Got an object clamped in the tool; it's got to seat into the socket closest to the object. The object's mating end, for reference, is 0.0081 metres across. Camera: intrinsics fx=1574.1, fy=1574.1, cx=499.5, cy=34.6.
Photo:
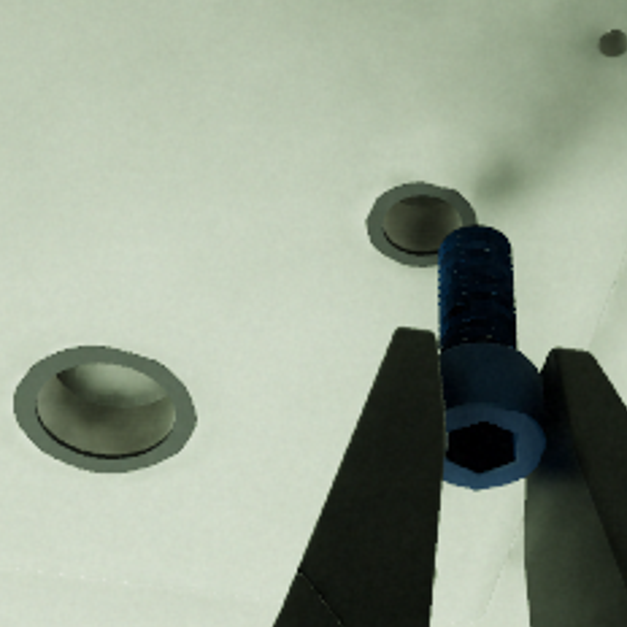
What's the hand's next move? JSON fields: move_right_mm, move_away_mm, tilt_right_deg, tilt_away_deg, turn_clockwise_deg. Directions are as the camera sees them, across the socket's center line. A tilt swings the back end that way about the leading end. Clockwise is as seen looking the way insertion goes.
{"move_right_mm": -5.9, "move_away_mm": 2.1, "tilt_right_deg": 0, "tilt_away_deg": -1, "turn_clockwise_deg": 0}
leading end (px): [475, 249]
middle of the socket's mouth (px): [422, 226]
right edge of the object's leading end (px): [512, 248]
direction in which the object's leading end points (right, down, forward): [-0.04, -0.57, 0.82]
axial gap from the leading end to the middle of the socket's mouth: 6.5 mm
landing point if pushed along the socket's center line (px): [473, 210]
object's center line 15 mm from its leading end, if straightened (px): [478, 347]
